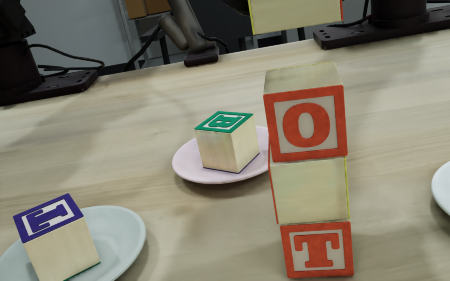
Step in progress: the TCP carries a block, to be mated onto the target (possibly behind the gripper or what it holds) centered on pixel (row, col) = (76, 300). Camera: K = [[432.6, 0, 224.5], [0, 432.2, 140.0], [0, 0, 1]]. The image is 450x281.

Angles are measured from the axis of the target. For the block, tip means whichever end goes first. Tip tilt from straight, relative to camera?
3° toward the camera.
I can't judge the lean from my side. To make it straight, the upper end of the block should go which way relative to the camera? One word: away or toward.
toward
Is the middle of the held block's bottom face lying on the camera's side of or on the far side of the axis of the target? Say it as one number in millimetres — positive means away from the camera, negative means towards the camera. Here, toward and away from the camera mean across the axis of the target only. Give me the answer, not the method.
-3.1
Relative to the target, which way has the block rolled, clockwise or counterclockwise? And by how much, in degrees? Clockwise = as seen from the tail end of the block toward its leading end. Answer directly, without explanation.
0 degrees
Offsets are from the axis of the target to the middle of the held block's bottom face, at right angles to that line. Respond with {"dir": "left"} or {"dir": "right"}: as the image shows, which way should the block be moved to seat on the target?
{"dir": "left"}
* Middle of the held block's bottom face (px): (296, 21)
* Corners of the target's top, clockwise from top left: (265, 70), (335, 60), (343, 84), (262, 95)
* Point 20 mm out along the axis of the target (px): (295, 26)
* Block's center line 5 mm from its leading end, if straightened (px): (295, 7)
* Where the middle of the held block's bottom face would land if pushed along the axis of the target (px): (302, 79)
